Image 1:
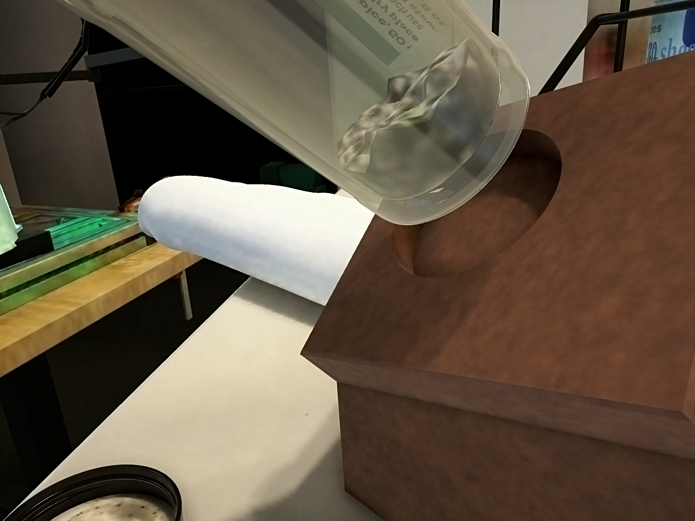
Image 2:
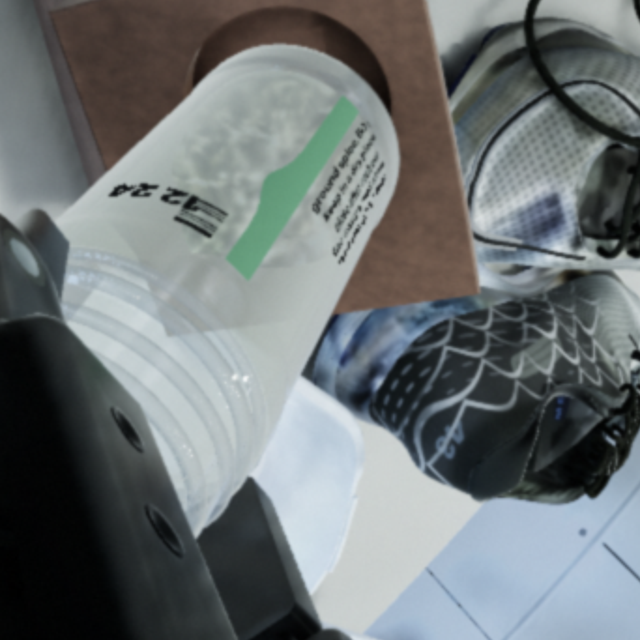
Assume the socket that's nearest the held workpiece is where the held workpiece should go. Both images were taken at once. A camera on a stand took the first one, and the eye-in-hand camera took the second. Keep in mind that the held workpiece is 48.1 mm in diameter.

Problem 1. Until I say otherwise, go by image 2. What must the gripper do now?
Swing the held workpiece's rear end 11° to the right and 5° toward the viewer, pivoting on its leading end. Move the held workpiece 4.2 mm to the left and 0.6 mm toward the viewer. Then slide it straight in.
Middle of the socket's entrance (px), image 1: [468, 199]
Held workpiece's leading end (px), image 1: [443, 139]
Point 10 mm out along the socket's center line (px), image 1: [447, 173]
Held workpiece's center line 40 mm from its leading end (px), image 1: [320, 33]
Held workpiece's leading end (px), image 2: [294, 145]
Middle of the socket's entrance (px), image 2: [286, 107]
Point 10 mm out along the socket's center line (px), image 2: [280, 123]
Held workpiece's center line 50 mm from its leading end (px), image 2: [204, 266]
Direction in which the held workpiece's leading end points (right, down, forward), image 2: [0.39, -0.52, 0.76]
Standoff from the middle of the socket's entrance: 18.1 mm
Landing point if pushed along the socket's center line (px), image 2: [302, 115]
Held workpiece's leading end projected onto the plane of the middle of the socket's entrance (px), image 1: [481, 188]

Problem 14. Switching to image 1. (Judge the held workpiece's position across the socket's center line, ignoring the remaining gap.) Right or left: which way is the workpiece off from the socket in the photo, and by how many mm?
Right, 4.2 mm

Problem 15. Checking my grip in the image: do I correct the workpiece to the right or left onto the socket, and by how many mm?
Left, 4.2 mm

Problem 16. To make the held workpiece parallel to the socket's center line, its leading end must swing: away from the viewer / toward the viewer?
Toward

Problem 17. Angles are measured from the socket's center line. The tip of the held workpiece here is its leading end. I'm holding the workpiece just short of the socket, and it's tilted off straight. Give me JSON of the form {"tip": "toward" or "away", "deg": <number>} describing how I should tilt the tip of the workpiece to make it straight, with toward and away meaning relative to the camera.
{"tip": "toward", "deg": 8}
